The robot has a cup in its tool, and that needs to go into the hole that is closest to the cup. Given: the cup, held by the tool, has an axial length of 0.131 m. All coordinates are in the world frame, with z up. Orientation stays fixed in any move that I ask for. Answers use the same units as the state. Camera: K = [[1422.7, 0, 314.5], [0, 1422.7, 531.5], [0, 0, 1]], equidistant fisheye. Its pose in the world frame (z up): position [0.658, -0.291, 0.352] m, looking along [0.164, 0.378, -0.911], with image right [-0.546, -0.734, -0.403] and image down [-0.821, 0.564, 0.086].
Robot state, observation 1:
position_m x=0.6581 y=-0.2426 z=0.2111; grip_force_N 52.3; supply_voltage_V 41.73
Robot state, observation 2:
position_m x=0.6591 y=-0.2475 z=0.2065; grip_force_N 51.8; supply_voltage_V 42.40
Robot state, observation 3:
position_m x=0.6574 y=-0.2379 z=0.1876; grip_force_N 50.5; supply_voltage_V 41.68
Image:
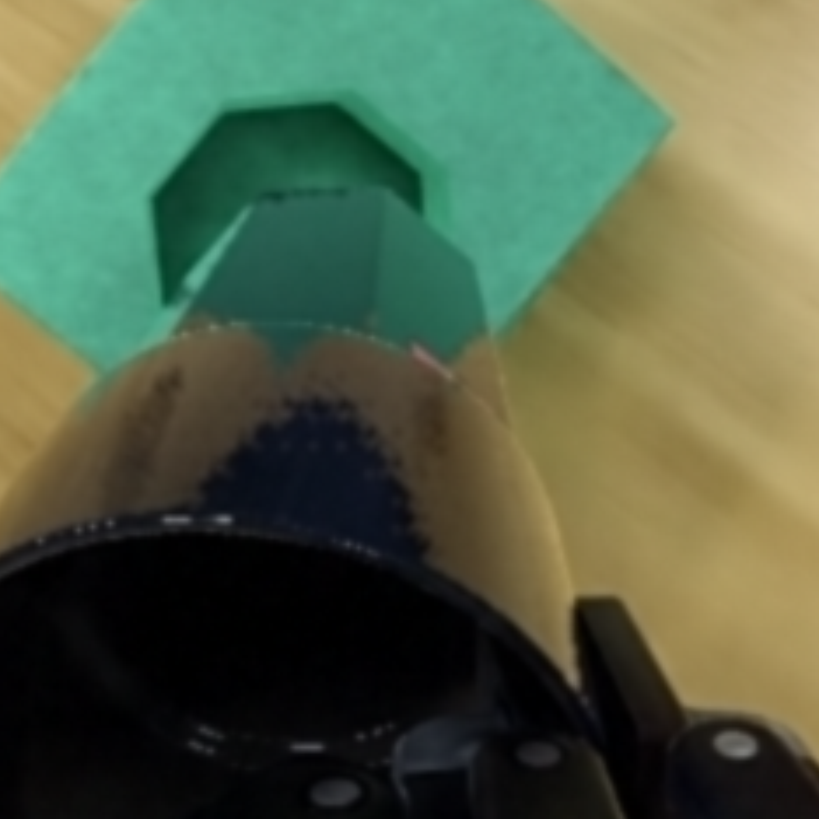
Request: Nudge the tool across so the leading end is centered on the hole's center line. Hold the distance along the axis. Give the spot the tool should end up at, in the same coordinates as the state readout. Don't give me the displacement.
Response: x=0.6696 y=-0.2434 z=0.1911

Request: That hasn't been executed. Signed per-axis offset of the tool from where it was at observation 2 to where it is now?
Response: x=-0.0017 y=0.0096 z=-0.0189
